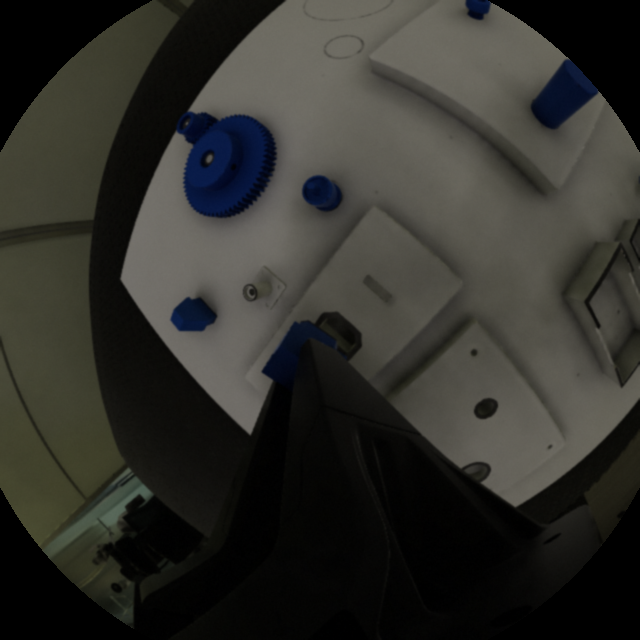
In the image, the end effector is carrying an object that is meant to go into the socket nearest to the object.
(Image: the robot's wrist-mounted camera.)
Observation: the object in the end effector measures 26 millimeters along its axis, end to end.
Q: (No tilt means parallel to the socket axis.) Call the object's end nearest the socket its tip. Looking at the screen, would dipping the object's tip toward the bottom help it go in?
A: Yes

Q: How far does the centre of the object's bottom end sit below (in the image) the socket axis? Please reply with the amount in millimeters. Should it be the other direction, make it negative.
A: -5.5

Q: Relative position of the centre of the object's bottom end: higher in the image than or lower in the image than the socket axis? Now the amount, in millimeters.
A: higher, 5.5 mm

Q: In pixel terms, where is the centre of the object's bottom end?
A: [316, 337]

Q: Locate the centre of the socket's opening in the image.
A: [339, 334]

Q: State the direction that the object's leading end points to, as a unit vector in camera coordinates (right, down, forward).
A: [0.16, -0.40, 0.90]

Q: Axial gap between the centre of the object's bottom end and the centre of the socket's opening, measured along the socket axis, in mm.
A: 22.4 mm

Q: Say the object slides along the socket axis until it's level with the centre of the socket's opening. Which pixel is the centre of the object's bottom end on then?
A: [333, 322]
